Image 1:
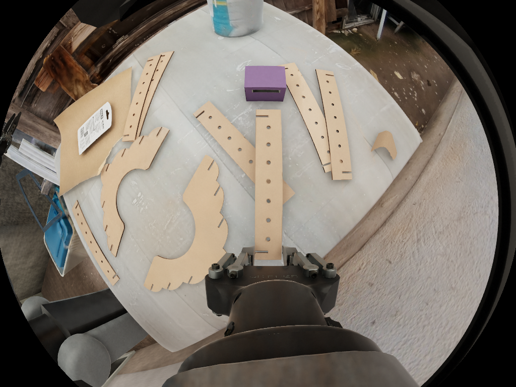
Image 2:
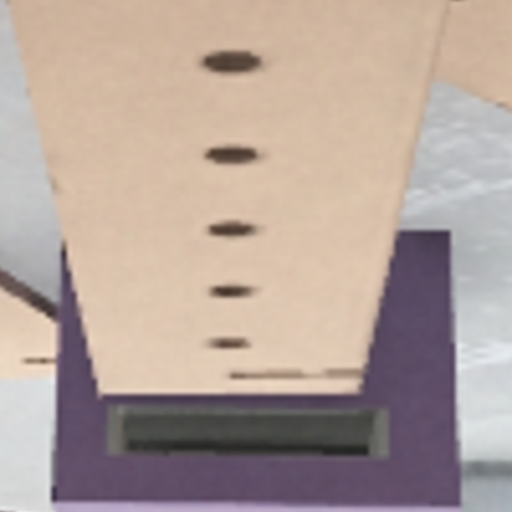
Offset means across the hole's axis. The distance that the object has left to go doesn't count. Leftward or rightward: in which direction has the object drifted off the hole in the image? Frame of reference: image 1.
Rightward
